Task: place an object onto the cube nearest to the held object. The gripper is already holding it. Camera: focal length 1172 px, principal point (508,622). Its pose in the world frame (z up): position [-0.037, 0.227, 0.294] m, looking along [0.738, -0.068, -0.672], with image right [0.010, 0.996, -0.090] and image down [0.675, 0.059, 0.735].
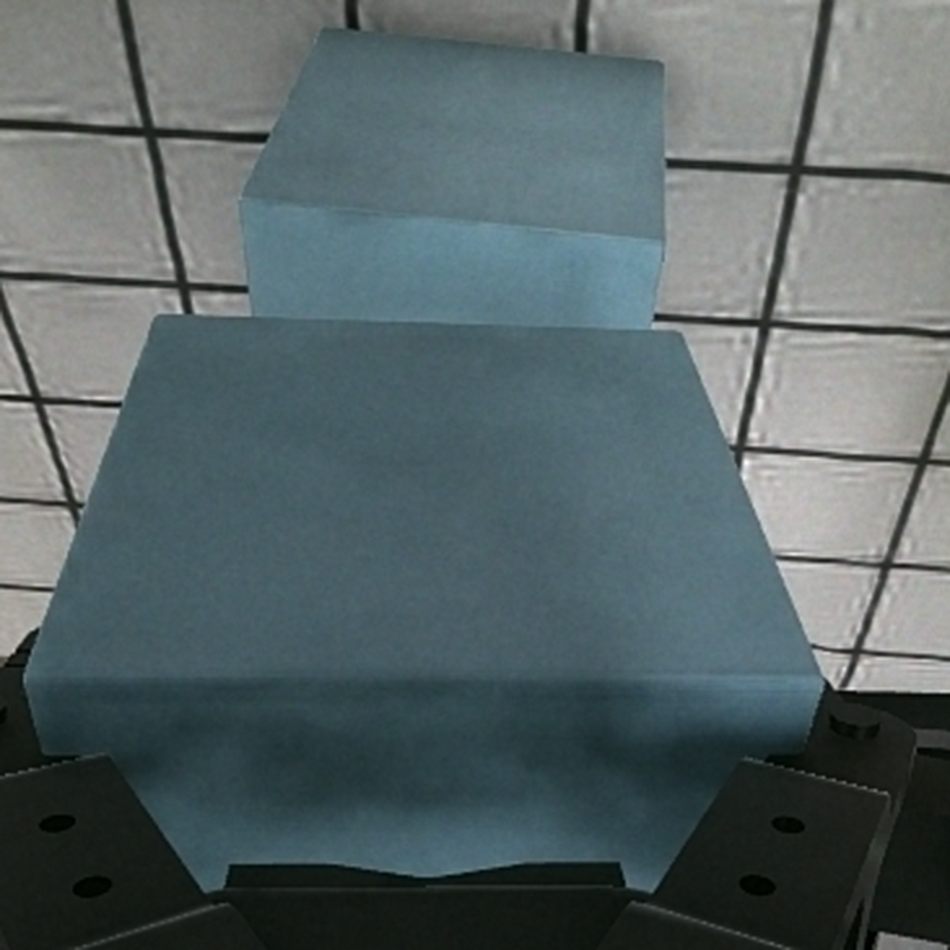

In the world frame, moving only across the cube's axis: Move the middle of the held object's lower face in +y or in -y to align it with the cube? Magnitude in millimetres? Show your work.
Move right ≈ -0.3 mm, along [0.21, 0.98, 0.00]
Move away from the camera ≈ 10.9 mm, along [0.98, -0.21, 0.00]
y: -0.3 × 0.98 + 10.9 × -0.21 = -2.6 mm
Final answer: 2.6 mm -y
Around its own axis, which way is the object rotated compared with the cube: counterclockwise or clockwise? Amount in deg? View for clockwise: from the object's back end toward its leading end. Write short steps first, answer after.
Across its leading end, its midline runs from (182,533) to (645,541)
Matched to the cube, that would run from (182,535) to (645,539)
So it's rolled about 1° clockwise
Final answer: 1° clockwise
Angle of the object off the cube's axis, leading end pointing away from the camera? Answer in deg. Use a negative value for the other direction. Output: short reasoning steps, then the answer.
Leading end at (418,537)
50 mm back along its center line: (423,786)
If it were straight, that would be at (360,820)
The difference has a component of 37.7 px toward the camera
At about 4.6 px/mm, that's 37.7 / 4.6 = 8.2 mm
Its back end leans asin(8.2 / 50) = 9° that way, so its leading end points away from the camera
Final answer: 9
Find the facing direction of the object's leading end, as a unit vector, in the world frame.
[0.13, -0.16, -0.98]
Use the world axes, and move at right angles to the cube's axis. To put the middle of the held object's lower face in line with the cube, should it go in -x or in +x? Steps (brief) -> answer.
Move right ≈ -0.3 mm, along [0.21, 0.98, 0.00]
Move away from the camera ≈ 10.9 mm, along [0.98, -0.21, 0.00]
x: -0.3 × 0.21 + 10.9 × 0.98 = 10.6 mm
Final answer: +x
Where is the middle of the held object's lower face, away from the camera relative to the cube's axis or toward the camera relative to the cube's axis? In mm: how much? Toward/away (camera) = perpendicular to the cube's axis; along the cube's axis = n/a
10.9 mm toward
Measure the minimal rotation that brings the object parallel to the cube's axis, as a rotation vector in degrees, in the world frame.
[9, 8, 0]
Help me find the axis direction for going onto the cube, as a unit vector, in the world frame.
[0.00, 0.00, -1.00]
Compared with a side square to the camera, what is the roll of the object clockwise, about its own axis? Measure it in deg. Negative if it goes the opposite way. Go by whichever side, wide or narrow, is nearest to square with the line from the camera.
2
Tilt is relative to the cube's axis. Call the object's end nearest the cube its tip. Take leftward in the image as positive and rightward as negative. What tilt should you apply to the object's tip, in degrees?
-7°
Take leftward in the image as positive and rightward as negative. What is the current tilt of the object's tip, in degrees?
7°
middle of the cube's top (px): (445,397)
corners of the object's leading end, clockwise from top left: (153,309), (683,327), (616,707), (205,706)
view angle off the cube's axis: 38°
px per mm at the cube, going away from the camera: 4.4
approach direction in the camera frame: [0.09, -0.74, 0.67]
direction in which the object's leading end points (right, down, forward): [-0.07, -0.64, 0.77]
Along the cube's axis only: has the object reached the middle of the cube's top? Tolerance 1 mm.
no
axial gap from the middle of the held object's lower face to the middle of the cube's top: 48.7 mm
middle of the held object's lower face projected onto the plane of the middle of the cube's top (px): (457,349)
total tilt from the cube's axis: 12°
